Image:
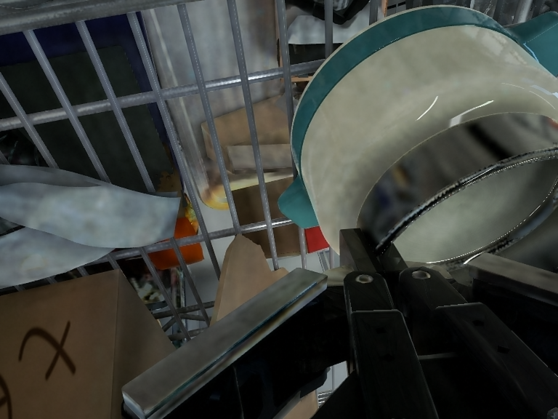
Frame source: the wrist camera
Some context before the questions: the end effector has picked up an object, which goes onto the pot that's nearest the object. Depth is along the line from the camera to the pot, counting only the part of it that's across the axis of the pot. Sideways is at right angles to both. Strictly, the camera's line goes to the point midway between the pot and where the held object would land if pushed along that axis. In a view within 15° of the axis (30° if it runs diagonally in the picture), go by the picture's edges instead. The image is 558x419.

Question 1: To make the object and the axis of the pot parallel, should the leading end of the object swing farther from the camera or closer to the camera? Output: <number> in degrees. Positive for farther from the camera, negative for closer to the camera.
0

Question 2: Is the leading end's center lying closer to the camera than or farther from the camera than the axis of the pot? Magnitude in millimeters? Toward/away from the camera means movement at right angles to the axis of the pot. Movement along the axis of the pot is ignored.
17.0 mm closer

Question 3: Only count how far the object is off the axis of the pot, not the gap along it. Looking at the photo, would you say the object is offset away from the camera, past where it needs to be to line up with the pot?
No

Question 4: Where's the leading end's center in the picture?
(459, 201)

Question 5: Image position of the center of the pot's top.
(454, 204)

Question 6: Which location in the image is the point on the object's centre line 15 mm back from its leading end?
(477, 229)

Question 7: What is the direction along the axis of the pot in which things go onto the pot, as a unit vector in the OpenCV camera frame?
[-0.19, -0.72, 0.67]

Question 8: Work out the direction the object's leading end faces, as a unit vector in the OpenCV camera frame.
[-0.19, -0.72, 0.67]

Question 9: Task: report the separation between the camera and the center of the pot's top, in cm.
21.5 cm

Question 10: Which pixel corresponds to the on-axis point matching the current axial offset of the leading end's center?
(466, 223)

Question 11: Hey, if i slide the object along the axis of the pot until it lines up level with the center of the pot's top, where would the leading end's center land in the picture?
(447, 181)

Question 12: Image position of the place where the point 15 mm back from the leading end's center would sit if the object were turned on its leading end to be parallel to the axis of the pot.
(478, 229)

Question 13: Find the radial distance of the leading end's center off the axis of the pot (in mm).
17.2

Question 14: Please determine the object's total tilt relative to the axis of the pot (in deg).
0
